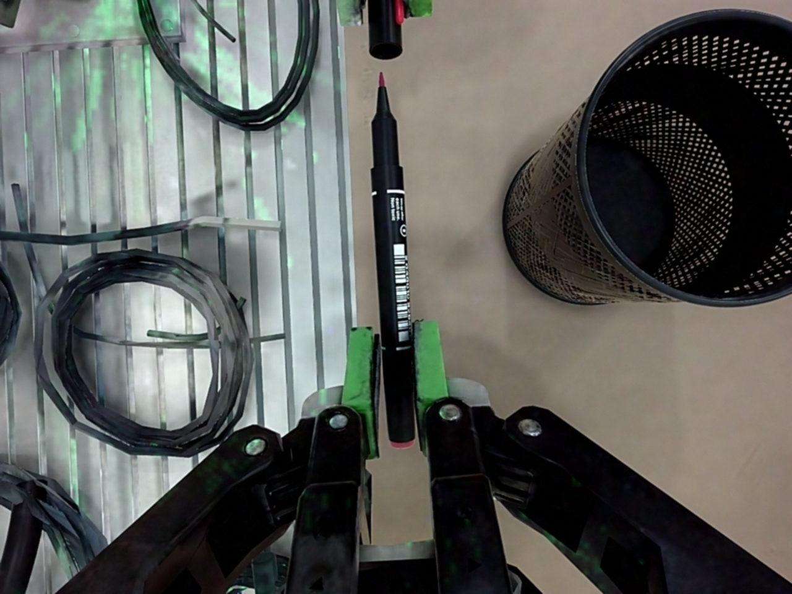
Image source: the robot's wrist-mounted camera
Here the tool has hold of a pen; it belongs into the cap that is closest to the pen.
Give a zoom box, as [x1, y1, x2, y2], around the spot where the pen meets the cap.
[320, 20, 490, 190]
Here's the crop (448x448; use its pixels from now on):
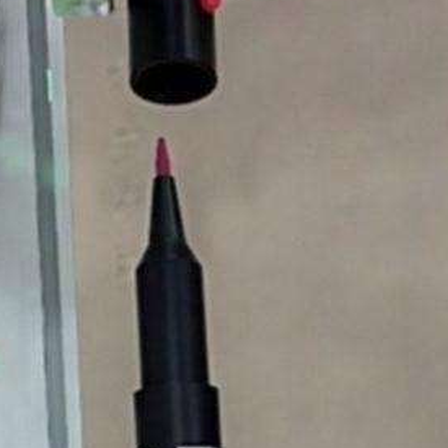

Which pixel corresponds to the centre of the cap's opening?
(173, 82)

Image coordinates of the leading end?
(161, 136)

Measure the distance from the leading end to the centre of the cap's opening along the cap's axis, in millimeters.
6 mm

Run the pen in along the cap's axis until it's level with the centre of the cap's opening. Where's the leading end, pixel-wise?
(159, 91)

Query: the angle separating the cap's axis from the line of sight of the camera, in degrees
62°

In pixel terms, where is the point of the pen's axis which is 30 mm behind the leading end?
(175, 384)

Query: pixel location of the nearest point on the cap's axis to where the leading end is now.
(175, 128)

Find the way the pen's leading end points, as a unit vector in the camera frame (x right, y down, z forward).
[-0.06, -1.00, -0.07]

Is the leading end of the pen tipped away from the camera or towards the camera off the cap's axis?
towards

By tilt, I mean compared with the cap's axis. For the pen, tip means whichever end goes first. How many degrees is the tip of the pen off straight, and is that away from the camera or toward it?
4°, toward the camera

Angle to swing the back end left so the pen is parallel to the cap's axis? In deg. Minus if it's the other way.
+1

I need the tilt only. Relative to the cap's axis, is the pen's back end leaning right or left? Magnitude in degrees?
right, 1°

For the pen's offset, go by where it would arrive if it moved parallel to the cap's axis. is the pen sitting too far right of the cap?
no

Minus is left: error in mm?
-2 mm

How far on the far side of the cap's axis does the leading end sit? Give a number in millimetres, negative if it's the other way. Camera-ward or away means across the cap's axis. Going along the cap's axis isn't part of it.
+2

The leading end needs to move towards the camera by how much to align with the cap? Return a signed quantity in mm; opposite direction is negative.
+2
